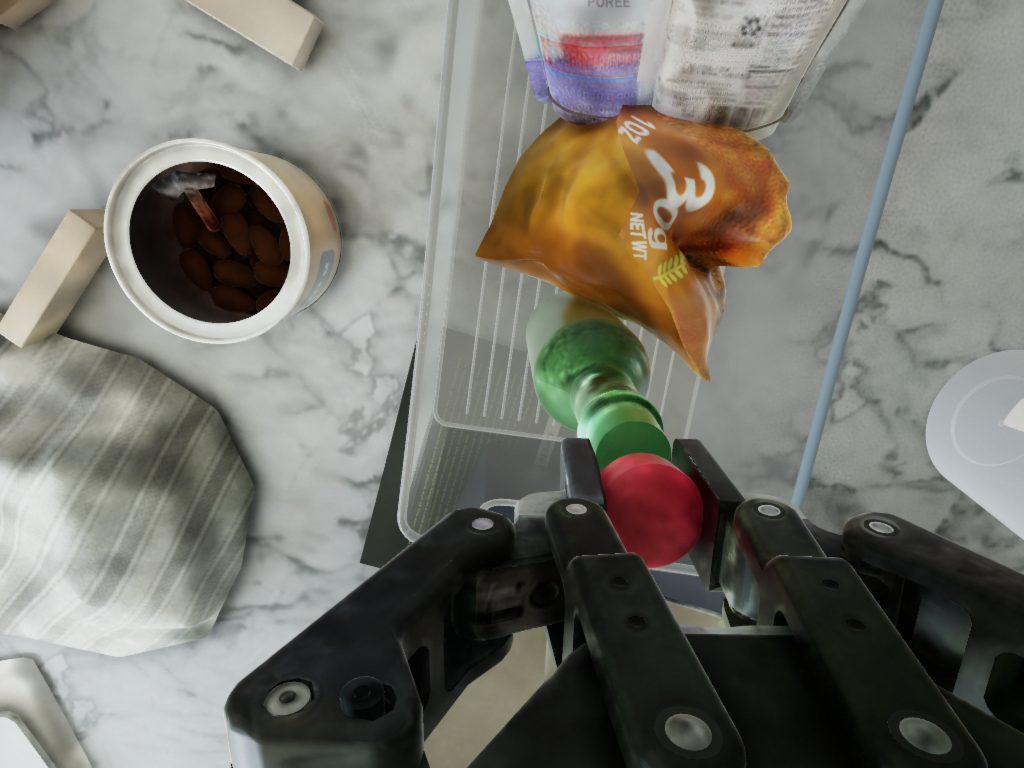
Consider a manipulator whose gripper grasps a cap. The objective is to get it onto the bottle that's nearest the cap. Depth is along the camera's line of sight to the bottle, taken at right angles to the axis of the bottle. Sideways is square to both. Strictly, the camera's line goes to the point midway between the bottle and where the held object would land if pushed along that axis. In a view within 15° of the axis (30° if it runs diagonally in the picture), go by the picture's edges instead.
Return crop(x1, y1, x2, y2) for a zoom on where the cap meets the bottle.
crop(520, 400, 750, 630)
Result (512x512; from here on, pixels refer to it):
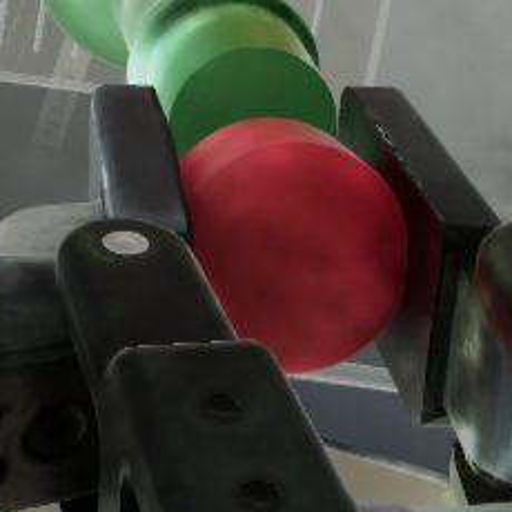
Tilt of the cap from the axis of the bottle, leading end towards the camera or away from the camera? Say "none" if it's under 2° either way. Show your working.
Leading end at (265, 224)
10 mm back along its center line: (287, 252)
If it were straight, that would be at (285, 268)
The difference has a component of 12.9 px towards the camera
At about 8.84 px/mm, that's 12.9 / 8.84 = 1.5 mm
Its back end leans asin(1.5 / 10) = 9° that way, so its leading end points away from the camera
Answer: away
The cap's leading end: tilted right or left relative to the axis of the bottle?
left
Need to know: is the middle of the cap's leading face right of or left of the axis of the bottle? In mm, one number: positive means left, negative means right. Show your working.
Leading end at (265, 224), bottle at (252, 128)
Gap along the axis ≈ 22.2 mm
Pushed straight on, it lands at (228, 145)
Its miss has a component of 28.8 px left
Scale that way ≈ 8.15 px/mm
Offset = 28.8 / 8.15 = 3.5 mm
Answer: 3.5
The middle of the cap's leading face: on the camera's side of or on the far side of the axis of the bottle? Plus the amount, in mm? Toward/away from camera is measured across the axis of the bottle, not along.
far side, 0.7 mm
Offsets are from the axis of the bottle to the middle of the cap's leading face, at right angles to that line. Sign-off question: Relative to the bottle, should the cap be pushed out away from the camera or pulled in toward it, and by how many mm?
In toward the camera, 0.7 mm
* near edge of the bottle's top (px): (217, 55)
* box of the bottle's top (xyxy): [166, 47, 337, 206]
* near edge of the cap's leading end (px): (216, 128)
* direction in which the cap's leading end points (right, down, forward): [-0.03, -0.10, 0.99]
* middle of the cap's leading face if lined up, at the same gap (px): (292, 206)
